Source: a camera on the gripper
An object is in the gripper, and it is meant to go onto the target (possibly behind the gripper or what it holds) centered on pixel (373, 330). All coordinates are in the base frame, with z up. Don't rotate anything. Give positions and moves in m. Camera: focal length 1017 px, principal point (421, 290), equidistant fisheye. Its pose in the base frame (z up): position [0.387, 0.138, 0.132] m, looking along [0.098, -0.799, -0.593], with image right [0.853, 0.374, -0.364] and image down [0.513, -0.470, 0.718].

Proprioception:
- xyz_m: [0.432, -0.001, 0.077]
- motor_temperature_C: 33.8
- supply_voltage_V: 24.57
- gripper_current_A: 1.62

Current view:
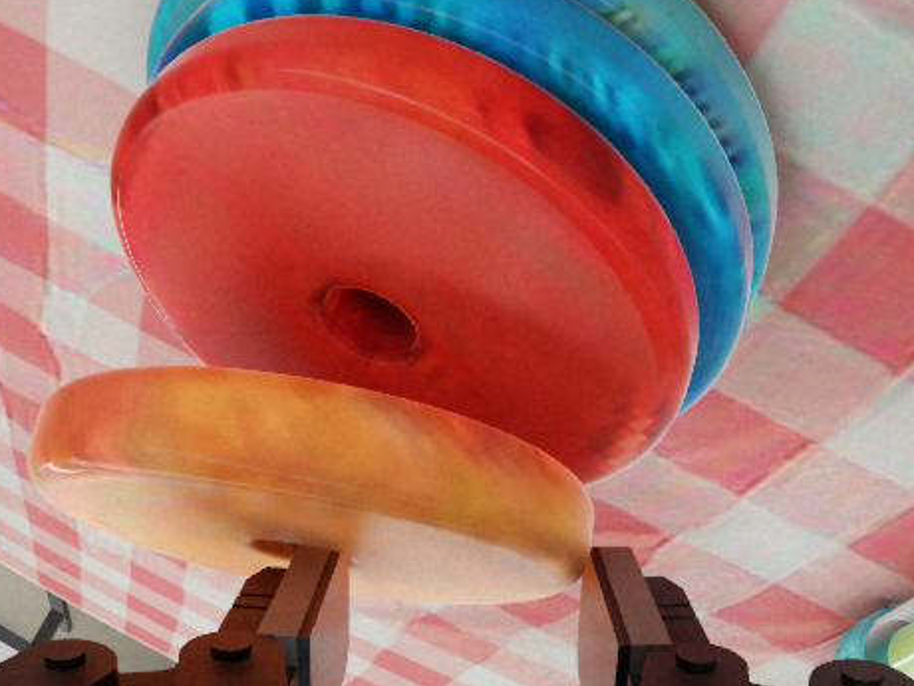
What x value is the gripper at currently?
0.432
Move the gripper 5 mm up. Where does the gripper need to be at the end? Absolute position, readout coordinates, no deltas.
[0.432, -0.001, 0.082]
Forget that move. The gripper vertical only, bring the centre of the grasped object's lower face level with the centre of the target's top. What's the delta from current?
[0.000, 0.000, -0.018]
